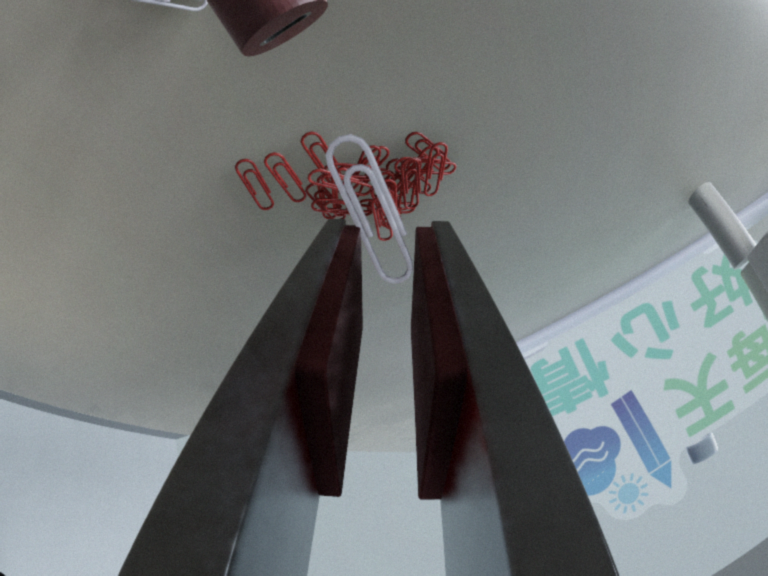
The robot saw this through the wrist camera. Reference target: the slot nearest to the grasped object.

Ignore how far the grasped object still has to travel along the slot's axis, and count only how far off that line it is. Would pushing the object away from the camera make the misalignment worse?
No

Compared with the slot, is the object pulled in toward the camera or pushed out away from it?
Pulled in

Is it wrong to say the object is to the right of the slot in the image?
Yes

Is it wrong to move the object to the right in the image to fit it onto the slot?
No

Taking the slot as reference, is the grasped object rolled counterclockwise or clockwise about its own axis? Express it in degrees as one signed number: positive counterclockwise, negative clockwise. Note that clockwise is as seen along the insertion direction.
0

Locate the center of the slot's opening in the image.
[285, 28]

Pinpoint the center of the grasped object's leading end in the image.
[339, 136]

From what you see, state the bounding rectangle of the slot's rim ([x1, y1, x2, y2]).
[264, 14, 307, 43]

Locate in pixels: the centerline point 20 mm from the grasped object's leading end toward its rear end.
[384, 235]

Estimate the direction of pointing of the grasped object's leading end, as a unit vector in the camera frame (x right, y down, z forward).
[-0.39, -0.82, -0.42]

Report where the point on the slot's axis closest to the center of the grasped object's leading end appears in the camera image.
[350, 129]

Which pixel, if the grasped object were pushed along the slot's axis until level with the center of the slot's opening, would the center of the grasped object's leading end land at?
[271, 31]

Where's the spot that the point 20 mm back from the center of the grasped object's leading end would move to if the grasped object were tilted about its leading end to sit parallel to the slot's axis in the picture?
[396, 229]
